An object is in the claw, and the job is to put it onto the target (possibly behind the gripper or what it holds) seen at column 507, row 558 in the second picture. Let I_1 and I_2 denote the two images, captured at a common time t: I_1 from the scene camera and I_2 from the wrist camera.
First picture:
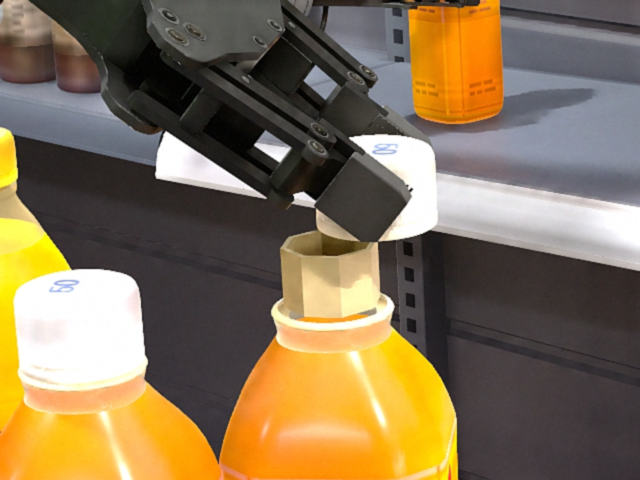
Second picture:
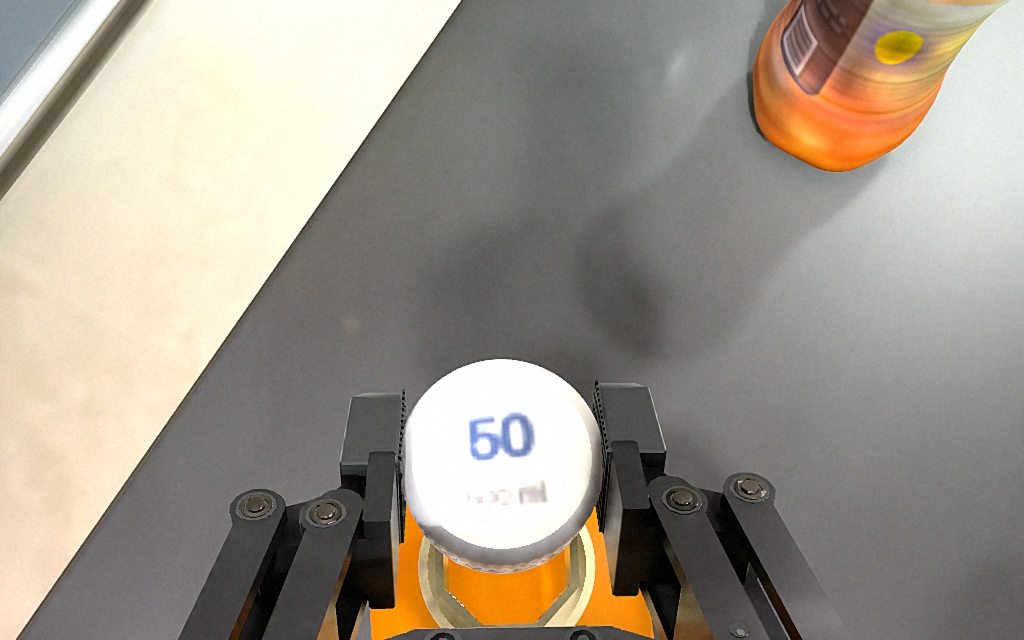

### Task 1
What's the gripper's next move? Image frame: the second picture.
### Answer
Move the object 13 mm toward the bottom of the picture. Then guide it straight on.
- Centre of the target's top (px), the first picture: [329, 243]
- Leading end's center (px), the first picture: [377, 223]
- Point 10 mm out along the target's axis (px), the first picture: [327, 207]
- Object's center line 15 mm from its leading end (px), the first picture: [374, 169]
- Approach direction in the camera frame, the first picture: [0.05, 0.95, 0.30]
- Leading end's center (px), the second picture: [500, 476]
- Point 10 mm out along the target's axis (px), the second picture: [507, 554]
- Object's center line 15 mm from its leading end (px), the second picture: [501, 462]
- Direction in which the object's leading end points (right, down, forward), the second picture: [-0.02, 0.29, 0.96]
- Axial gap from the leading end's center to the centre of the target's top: 6 mm
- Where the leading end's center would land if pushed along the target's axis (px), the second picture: [500, 481]
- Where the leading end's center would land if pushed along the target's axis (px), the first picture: [378, 243]

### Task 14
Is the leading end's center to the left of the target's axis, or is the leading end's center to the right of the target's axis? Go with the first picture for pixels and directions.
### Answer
Right

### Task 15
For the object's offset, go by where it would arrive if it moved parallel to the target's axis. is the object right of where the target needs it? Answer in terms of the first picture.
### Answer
yes
